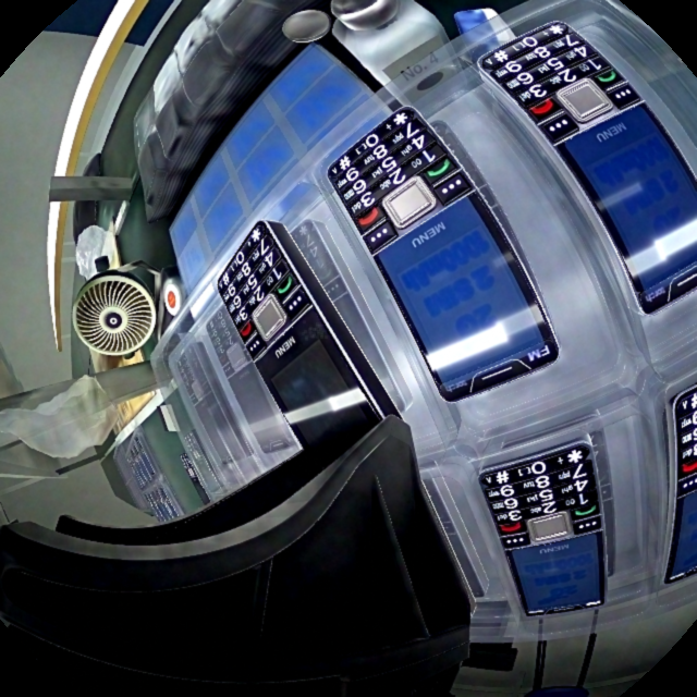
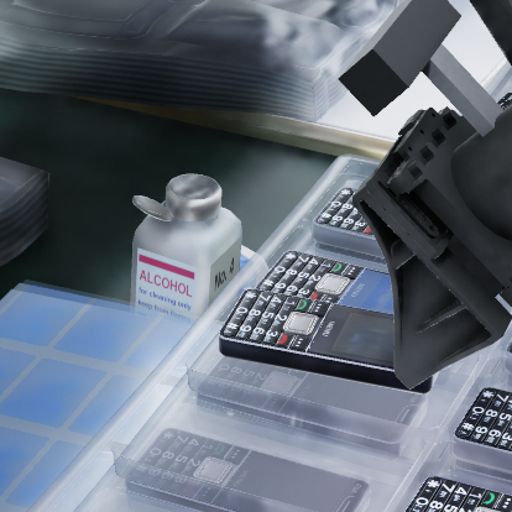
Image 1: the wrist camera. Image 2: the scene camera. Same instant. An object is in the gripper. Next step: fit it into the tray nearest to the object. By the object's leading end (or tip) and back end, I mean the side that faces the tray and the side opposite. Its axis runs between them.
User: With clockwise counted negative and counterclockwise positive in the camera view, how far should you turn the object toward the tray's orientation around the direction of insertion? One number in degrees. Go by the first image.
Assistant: -6°
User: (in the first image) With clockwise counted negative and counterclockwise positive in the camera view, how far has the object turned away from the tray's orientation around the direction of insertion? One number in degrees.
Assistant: +6°
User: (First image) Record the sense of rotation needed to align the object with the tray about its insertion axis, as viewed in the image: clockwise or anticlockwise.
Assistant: clockwise
